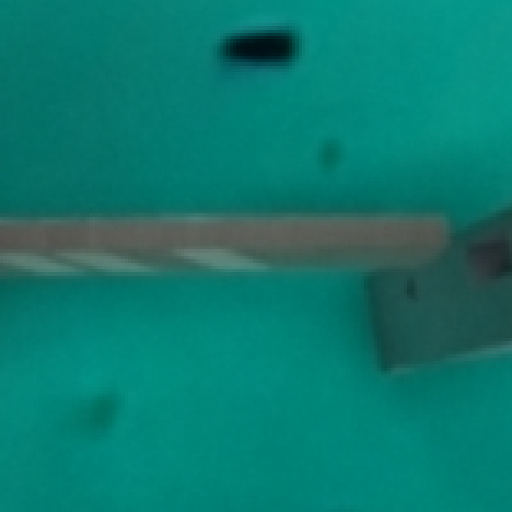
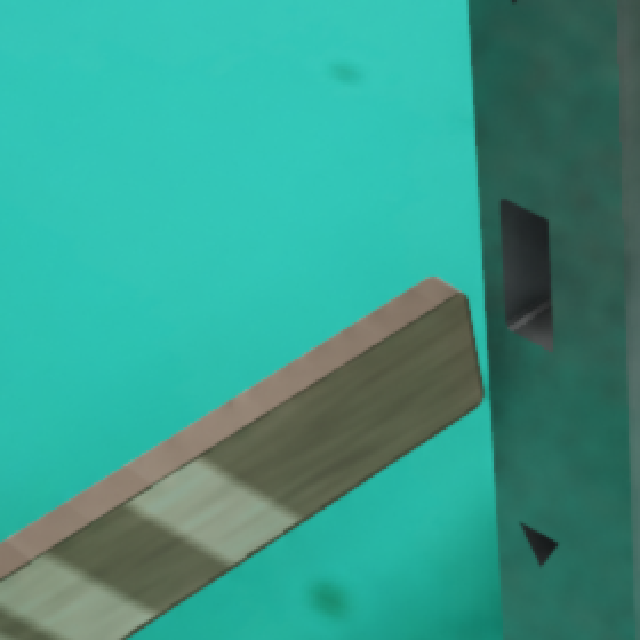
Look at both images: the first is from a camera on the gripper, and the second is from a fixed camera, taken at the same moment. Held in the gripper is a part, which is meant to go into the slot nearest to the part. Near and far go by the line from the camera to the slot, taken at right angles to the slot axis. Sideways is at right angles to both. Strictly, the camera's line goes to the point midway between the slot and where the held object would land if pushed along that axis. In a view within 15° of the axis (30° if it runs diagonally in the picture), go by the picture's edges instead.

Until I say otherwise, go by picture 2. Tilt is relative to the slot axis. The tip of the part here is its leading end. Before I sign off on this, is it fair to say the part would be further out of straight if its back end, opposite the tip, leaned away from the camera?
Yes

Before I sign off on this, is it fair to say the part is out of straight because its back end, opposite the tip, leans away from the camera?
Yes

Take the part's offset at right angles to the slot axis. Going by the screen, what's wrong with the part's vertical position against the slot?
It's low

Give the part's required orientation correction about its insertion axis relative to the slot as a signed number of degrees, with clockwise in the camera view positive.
4.1°

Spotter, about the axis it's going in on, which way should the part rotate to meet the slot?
Clockwise

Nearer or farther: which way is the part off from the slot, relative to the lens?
Farther

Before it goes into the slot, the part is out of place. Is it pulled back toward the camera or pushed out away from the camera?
Pushed out
